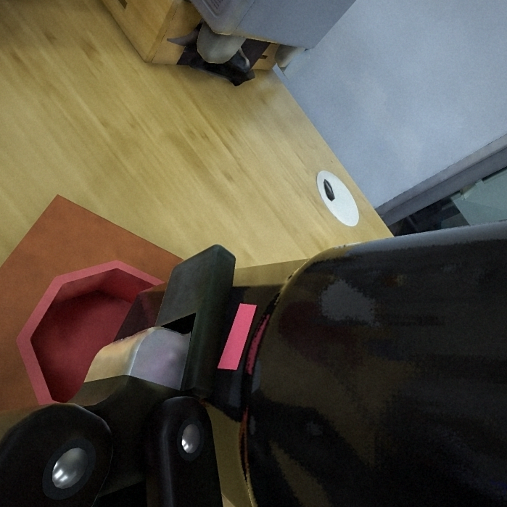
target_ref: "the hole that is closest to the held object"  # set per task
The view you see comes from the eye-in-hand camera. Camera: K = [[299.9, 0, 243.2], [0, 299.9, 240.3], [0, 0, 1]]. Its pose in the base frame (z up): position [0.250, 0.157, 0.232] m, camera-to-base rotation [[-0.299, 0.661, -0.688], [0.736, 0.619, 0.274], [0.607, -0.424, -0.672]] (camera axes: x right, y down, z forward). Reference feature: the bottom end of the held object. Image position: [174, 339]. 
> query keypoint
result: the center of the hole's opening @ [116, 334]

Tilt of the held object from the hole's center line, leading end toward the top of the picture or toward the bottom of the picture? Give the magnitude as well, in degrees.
up, 20°
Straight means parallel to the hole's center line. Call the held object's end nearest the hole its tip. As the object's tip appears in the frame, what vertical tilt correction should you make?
Tip tilted down
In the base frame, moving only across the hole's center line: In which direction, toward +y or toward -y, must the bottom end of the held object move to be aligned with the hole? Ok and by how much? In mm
-y, 19.7 mm
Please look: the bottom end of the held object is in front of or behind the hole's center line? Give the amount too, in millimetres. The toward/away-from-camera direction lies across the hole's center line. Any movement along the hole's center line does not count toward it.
behind, 15.2 mm
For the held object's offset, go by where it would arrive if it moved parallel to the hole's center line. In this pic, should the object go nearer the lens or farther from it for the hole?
Nearer
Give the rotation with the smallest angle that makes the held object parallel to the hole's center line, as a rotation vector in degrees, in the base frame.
[15, -14, 0]
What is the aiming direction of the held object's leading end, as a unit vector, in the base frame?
[-0.23, -0.26, -0.94]
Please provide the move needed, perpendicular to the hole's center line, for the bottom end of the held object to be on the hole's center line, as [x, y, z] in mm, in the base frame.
[5.7, -19.7, 0.0]
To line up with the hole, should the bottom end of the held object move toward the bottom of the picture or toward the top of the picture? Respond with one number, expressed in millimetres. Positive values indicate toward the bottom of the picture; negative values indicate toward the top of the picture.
-13.8
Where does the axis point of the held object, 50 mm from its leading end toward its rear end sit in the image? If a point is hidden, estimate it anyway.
[258, 363]
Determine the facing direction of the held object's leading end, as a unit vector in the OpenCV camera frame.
[-0.69, 0.08, 0.72]
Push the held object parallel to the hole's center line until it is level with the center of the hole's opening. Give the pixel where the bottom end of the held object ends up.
[159, 346]
